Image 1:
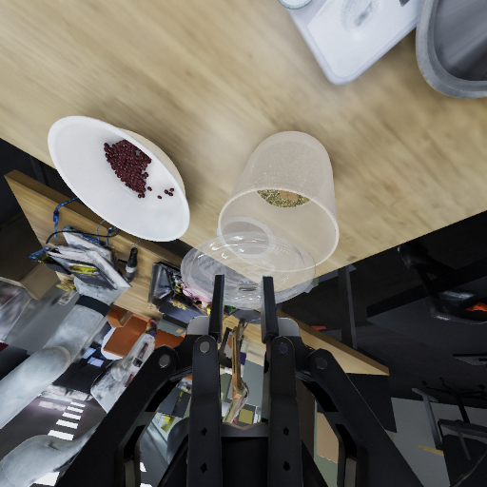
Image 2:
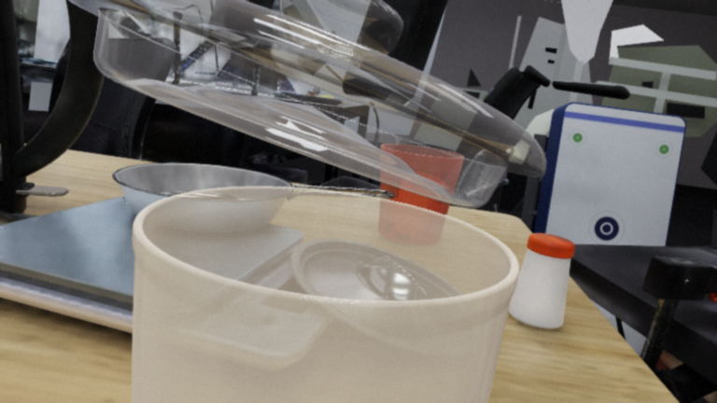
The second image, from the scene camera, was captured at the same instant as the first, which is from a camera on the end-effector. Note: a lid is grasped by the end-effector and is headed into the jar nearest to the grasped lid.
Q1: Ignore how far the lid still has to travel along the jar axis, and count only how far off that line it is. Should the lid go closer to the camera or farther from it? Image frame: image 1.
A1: Closer
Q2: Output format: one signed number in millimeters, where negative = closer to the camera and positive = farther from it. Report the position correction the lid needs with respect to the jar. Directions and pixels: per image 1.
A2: -12.2
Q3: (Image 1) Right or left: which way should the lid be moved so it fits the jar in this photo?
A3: right
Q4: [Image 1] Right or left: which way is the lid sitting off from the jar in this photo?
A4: left
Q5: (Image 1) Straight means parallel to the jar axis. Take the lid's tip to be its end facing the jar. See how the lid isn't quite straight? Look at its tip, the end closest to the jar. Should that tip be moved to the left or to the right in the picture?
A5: Right
